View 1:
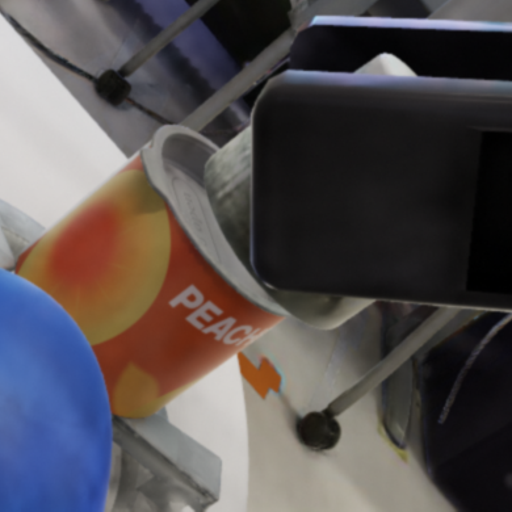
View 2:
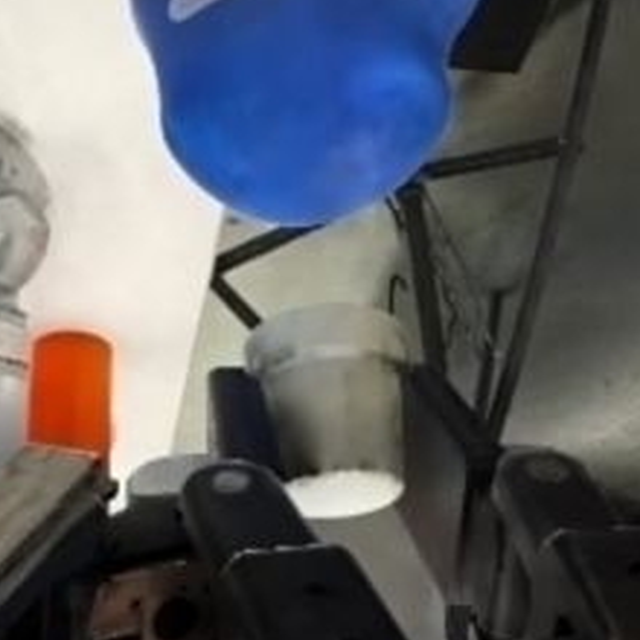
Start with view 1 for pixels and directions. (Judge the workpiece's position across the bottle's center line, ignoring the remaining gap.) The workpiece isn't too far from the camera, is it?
Yes, it is.
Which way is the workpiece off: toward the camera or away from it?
Away from the camera, 5.0 mm.
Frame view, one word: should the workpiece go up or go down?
up
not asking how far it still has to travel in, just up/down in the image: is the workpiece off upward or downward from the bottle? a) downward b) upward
a
